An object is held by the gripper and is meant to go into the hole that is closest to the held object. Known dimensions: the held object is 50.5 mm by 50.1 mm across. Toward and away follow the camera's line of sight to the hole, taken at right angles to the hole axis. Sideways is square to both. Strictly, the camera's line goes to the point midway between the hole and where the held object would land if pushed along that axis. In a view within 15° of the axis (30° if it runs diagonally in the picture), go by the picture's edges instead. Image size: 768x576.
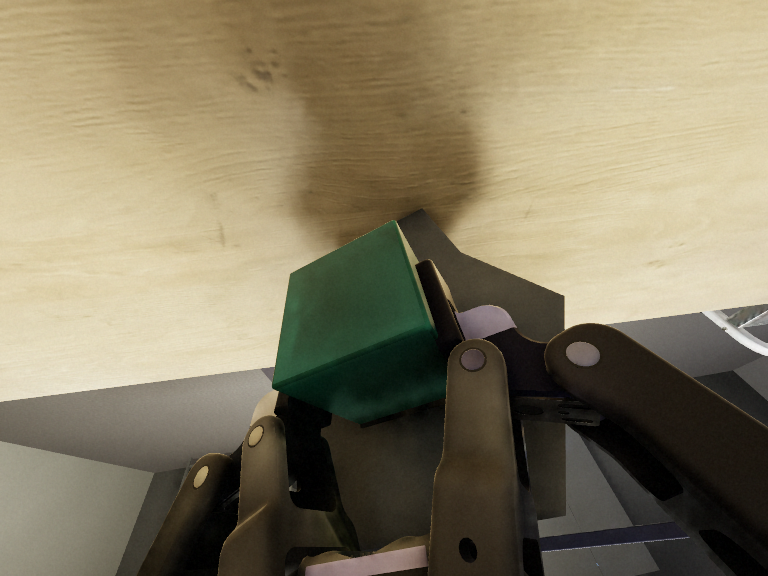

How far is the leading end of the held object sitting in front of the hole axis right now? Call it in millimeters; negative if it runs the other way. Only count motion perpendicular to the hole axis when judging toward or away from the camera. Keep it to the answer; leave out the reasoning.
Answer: +4

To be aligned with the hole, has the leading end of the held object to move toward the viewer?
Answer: no

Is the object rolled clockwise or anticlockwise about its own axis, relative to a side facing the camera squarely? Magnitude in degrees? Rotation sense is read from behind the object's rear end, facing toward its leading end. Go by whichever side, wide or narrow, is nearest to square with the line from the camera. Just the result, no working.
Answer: 29.3 degrees clockwise

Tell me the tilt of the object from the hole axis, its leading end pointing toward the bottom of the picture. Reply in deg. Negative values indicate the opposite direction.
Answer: +0.2

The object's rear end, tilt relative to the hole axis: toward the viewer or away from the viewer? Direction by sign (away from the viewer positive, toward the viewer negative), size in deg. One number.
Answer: +0.4

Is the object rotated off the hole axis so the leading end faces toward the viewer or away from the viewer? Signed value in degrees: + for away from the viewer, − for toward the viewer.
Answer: -0.4

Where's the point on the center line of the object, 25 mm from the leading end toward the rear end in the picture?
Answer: (376, 327)

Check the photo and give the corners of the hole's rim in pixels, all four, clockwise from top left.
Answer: (353, 328), (439, 292), (478, 393), (360, 429)

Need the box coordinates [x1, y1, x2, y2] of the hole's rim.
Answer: [353, 292, 478, 429]

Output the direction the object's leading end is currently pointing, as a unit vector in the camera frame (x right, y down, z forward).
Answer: [0.45, 0.57, 0.69]

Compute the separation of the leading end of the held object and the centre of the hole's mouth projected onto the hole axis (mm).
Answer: 9

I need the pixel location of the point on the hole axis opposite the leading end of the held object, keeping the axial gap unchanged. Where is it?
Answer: (396, 347)

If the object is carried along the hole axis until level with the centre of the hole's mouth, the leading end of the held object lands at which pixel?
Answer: (408, 360)

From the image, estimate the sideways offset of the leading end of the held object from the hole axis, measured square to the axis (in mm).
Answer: 4
